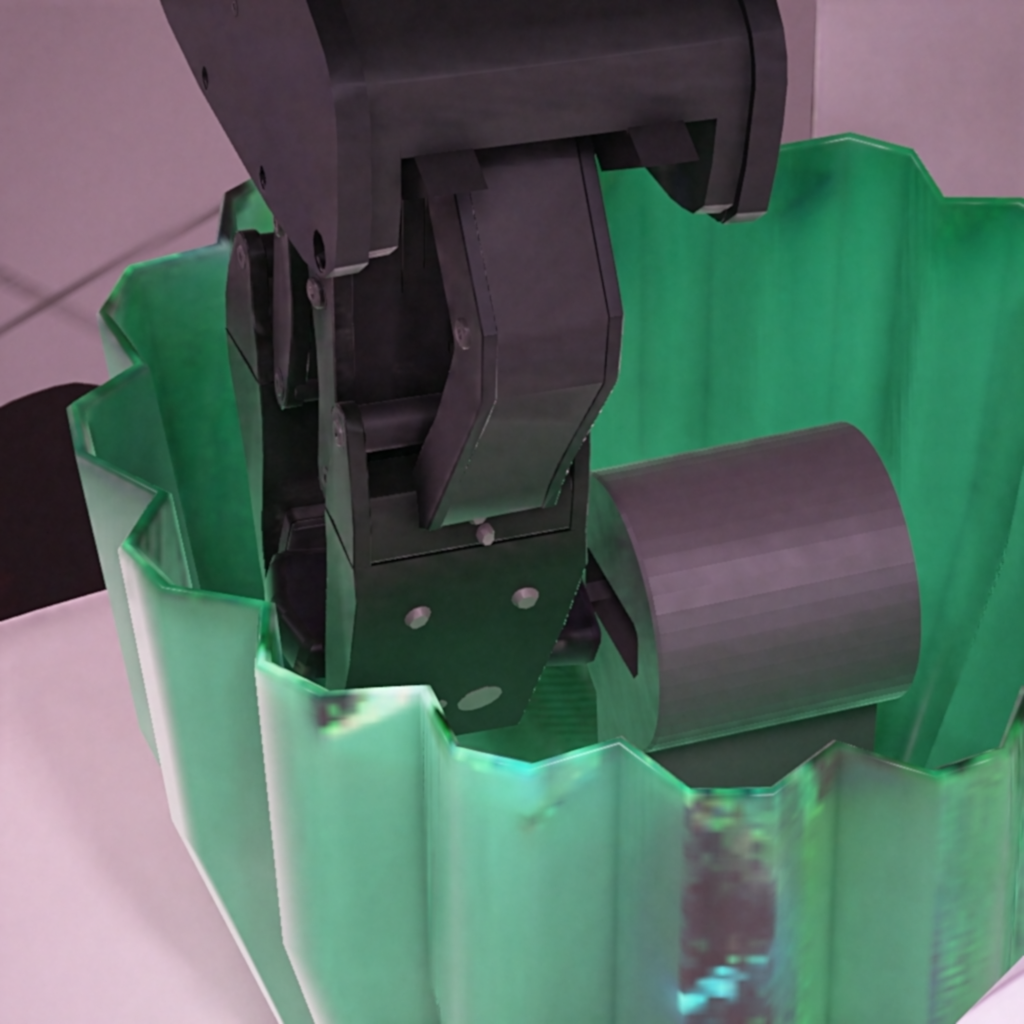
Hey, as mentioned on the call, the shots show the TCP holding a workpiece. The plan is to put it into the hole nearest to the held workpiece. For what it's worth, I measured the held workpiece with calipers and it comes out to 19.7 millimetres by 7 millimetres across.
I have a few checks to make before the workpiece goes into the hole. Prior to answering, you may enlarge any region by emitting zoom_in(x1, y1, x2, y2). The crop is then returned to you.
zoom_in(230, 320, 720, 810)
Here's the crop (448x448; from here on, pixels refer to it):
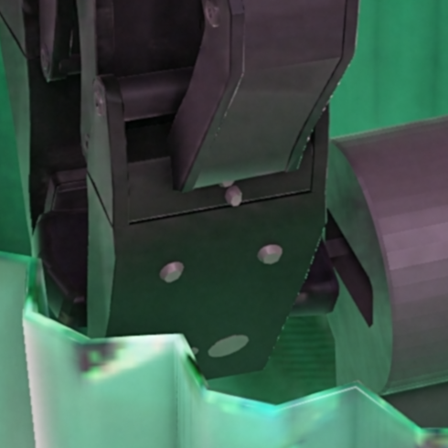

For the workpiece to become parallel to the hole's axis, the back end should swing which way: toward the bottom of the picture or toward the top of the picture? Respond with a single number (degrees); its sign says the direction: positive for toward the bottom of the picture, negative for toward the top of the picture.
8

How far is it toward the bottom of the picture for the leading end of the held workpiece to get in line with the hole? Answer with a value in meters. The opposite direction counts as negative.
0.0025

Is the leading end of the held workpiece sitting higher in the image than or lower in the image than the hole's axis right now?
higher

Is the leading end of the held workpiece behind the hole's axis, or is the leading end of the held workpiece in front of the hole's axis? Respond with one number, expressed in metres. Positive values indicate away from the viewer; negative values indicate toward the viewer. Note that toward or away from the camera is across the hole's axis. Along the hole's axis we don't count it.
0.0038

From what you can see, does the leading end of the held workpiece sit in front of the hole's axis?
no

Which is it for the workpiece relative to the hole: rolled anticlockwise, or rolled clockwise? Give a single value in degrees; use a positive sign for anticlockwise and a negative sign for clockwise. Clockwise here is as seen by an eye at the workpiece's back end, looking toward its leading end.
-13

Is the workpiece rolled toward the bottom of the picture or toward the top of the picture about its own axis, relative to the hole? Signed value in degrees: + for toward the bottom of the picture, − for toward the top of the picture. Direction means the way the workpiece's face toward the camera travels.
13

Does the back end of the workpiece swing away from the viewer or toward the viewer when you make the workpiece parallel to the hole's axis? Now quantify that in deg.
7° away

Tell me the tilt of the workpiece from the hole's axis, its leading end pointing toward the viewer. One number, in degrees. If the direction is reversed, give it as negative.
-7
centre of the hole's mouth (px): (348, 267)
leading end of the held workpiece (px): (323, 256)
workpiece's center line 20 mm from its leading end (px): (198, 262)
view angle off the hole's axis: 75°
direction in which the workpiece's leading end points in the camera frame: [0.93, -0.04, 0.36]
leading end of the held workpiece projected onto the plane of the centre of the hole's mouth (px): (338, 253)
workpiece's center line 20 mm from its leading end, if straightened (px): (196, 282)
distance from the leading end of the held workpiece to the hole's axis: 0.0045 m
